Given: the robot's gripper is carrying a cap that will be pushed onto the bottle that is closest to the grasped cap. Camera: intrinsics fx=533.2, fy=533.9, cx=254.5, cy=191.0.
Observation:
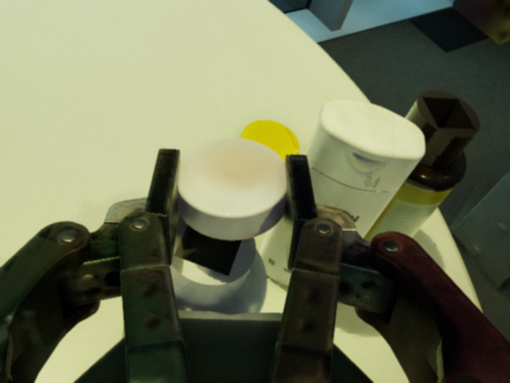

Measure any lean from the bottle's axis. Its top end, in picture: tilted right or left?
left
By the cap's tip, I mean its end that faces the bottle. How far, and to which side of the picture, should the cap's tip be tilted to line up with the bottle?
12° to the left
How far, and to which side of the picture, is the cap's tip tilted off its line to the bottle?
12° to the right
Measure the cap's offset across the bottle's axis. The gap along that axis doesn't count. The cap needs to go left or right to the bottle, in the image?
Left
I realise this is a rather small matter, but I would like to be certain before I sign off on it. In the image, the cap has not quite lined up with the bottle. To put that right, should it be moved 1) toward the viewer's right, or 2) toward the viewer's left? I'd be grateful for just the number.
2
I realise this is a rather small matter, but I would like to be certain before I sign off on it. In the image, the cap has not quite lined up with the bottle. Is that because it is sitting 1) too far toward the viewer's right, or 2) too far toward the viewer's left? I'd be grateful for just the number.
1
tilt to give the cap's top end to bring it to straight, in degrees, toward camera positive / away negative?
+4°
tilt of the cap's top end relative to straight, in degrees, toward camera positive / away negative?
-4°
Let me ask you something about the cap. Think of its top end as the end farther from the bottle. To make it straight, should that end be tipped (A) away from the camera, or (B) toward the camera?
B
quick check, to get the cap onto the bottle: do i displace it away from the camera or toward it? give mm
toward the camera, 10 mm
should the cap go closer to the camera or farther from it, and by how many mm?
closer to the camera, 10 mm
